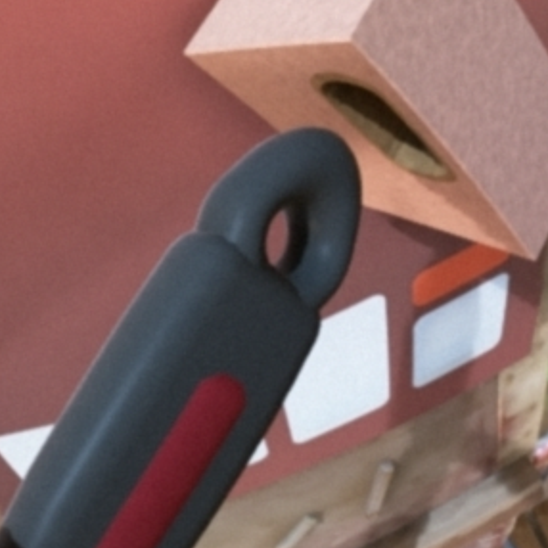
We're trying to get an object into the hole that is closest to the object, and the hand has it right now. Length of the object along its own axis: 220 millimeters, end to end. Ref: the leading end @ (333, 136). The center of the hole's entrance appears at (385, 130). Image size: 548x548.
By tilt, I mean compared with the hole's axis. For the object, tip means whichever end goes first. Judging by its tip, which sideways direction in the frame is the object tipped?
Left
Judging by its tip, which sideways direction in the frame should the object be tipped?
Right
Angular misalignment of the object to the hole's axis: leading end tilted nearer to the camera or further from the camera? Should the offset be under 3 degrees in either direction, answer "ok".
further
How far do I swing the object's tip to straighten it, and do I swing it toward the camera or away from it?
10.1°, toward the camera
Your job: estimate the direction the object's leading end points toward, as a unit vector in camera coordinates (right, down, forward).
[0.51, -0.84, 0.20]
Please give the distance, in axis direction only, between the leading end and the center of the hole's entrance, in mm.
5.8
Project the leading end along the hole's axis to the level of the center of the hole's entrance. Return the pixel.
(349, 108)
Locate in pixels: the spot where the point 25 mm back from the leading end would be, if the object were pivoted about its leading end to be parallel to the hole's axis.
(257, 261)
